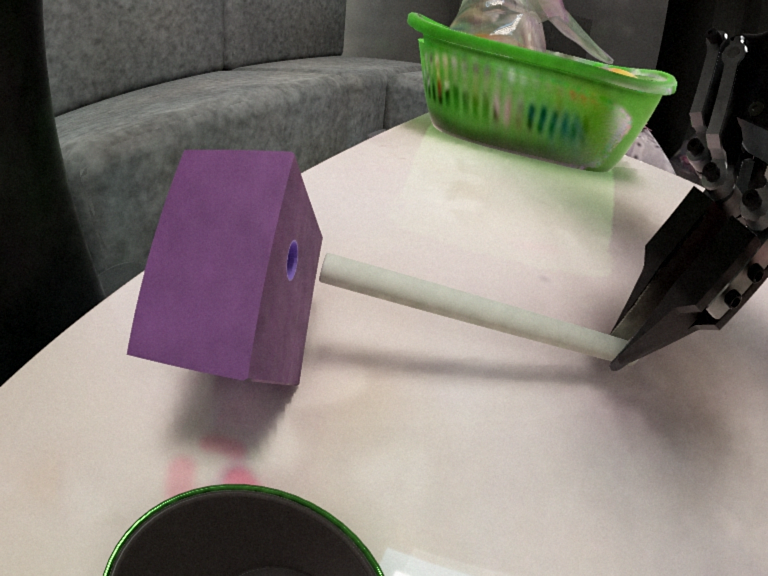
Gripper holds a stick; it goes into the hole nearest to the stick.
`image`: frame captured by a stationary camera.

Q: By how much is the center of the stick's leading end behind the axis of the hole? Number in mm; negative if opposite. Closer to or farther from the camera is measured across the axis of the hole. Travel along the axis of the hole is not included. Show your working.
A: Leading end at (322, 266), hole at (292, 260)
Gap along the axis ≈ 5.1 mm
Pushed straight in, it lands at (303, 264)
Its miss has a component of 11.3 px away from the viewer
Scale that way ≈ 0.98 px/mm
Offset = 11.3 / 0.98 = 11.5 mm
Final answer: 11.5
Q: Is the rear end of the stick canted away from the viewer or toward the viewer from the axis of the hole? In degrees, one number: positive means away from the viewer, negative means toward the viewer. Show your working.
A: If it were straight, the stick would be seen about 80° from end-on
It's seen about 87° from end-on
Its rear end leans 87 - 80 = 7° away from the viewer, so its leading end points toward the viewer
Final answer: 7
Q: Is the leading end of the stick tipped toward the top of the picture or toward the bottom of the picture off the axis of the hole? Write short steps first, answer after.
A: Leading end at (322, 266)
50 mm back along its center line: (498, 316)
If it were straight, that would be at (512, 289)
The difference has a component of 29.6 px toward the bottom of the picture
At about 3.69 px/mm, that's 29.6 / 3.69 = 8.0 mm
Its rear end leans asin(8.0 / 50) = 9° that way, so its leading end points toward the top of the picture
Final answer: up
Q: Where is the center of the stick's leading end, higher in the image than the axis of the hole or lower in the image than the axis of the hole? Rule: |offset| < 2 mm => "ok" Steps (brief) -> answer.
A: Leading end at (322, 266), hole at (292, 260)
Gap along the axis ≈ 5.1 mm
Pushed straight in, it lands at (303, 264)
Its miss has a component of 3.3 px toward the bottom of the picture
Scale that way ≈ 4.06 px/mm
Offset = 3.3 / 4.06 = 0.8 mm
Final answer: ok
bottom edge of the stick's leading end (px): (318, 281)
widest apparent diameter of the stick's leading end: 31 px
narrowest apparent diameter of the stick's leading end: 2 px
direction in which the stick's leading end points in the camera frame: [-0.96, -0.27, -0.11]
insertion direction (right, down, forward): [-0.99, -0.12, 0.02]
